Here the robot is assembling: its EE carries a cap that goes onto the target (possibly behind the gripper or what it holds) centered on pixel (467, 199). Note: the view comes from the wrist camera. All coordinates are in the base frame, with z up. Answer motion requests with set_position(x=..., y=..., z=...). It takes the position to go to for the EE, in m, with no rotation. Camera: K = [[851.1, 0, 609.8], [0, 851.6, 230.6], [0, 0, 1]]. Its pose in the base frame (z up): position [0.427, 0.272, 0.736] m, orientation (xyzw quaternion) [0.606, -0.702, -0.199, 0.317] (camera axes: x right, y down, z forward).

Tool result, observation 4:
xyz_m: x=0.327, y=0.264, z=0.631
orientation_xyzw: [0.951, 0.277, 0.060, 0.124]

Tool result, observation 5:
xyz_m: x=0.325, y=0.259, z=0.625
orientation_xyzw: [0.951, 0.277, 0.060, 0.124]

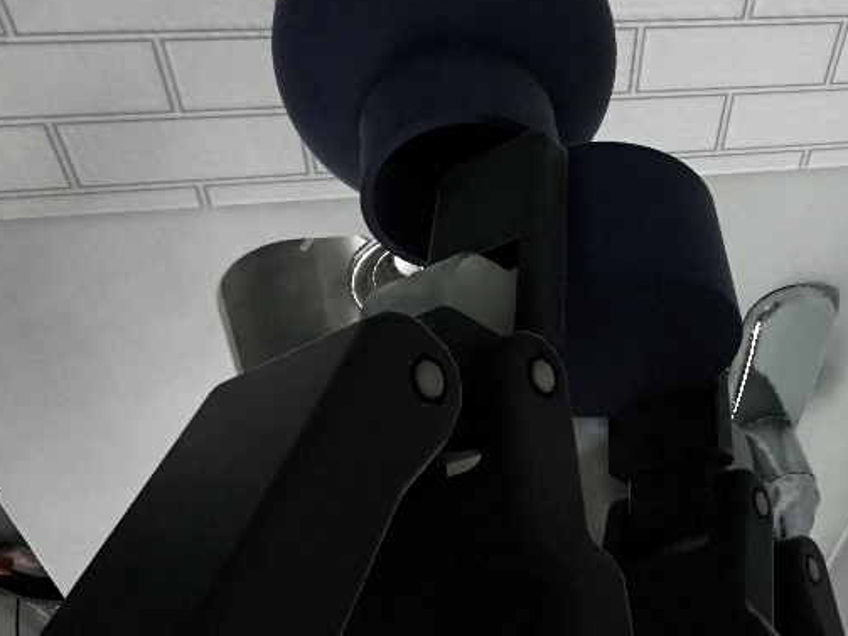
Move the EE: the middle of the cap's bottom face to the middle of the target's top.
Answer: set_position(x=0.330, y=0.280, z=0.617)

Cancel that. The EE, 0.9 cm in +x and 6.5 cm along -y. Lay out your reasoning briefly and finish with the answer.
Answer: Now at x=0.325, y=0.259, z=0.625
Move by x=0.009, y=-0.065, z=0.000
x: 0.325 + 0.009 = 0.334
y: 0.259 - 0.065 = 0.194
z: 0.625 + 0.000 = 0.625
Answer: set_position(x=0.334, y=0.194, z=0.625)
